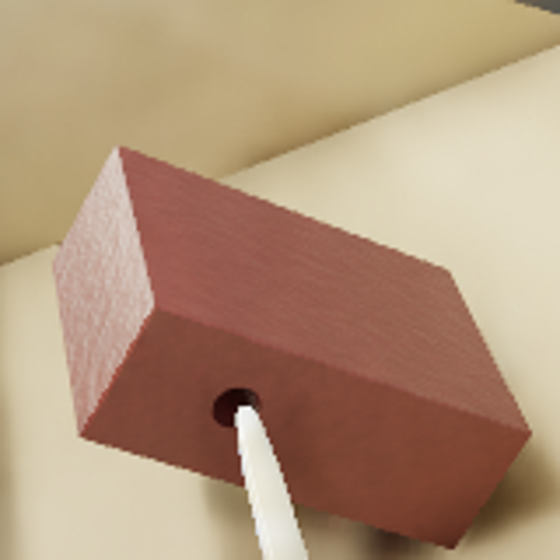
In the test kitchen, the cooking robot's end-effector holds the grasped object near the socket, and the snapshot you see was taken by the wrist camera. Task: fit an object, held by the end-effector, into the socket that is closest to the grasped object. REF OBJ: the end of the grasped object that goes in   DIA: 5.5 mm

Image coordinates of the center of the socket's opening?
(236, 407)

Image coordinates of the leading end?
(244, 410)

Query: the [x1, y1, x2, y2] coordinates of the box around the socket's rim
[212, 387, 261, 427]

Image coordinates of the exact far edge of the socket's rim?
(242, 426)

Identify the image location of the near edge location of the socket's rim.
(231, 388)

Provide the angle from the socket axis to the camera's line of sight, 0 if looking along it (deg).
38°

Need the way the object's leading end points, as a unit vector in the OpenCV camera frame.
[-0.22, -0.48, 0.85]

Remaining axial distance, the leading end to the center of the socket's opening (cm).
1.28 cm

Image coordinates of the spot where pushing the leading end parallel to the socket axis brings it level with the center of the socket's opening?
(230, 361)

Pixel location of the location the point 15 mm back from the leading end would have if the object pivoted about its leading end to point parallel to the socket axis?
(262, 472)

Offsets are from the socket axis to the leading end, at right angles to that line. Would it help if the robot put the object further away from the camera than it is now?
Yes

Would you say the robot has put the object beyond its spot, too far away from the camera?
No
